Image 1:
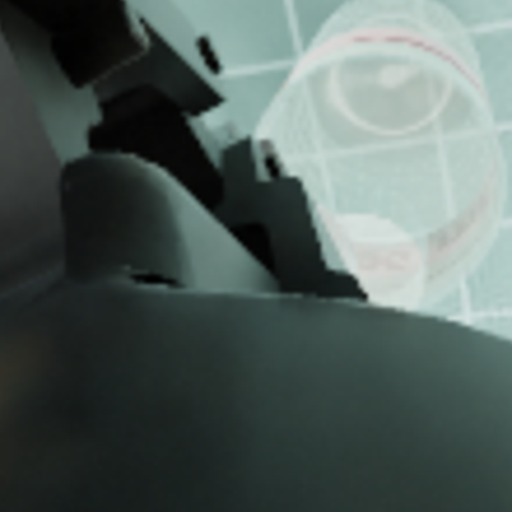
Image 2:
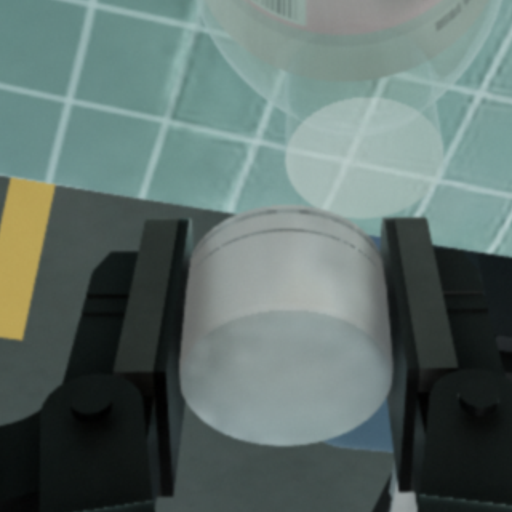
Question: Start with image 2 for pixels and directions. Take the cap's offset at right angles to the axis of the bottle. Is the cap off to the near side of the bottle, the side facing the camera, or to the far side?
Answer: far

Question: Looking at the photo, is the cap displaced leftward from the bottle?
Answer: Yes

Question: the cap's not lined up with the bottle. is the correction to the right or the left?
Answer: to the right

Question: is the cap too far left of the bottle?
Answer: yes
